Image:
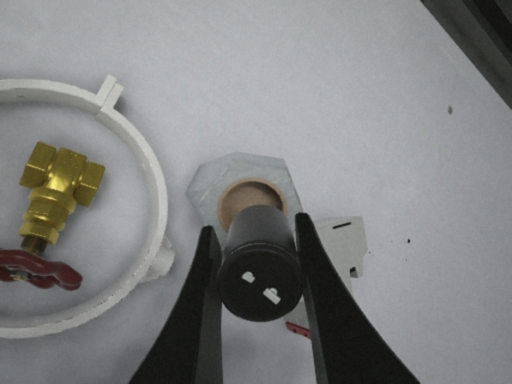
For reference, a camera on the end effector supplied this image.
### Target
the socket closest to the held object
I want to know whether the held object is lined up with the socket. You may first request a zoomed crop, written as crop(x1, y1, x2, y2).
crop(200, 100, 410, 310)
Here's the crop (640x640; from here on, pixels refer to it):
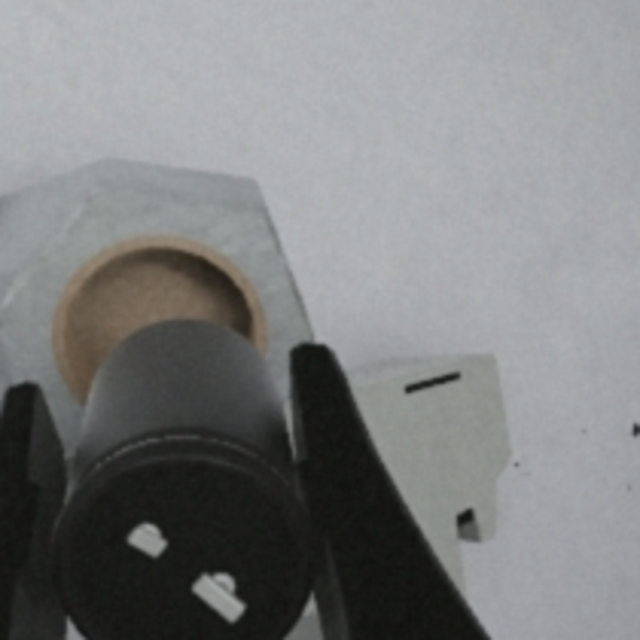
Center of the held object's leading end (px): (185,405)
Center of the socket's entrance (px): (159,339)
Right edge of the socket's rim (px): (255,344)
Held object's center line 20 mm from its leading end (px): (184,467)
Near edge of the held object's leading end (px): (189,315)
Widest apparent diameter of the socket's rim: 192 px
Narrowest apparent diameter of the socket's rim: 179 px
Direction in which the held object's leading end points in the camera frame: [0.02, -0.29, 0.96]
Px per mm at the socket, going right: 6.2
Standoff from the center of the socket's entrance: 18.7 mm
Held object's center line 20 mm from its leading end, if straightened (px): (184,469)
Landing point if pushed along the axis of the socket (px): (185,357)

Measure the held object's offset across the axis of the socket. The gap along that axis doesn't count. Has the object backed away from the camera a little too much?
Yes

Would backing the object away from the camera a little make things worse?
Yes
